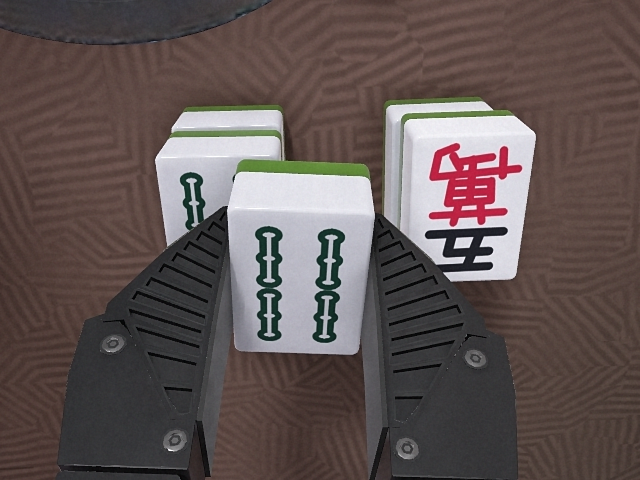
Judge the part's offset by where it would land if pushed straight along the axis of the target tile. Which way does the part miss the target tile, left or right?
right

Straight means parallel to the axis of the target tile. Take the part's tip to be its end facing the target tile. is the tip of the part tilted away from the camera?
no

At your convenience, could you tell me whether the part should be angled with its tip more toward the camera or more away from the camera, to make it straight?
Away

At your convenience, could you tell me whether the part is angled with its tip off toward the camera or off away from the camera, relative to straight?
Toward

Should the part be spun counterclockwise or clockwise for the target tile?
Counterclockwise

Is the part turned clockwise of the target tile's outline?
Yes.

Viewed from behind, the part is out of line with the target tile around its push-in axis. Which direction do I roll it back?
Counterclockwise

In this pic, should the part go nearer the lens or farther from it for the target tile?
Farther

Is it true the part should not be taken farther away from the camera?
No

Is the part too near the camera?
Yes
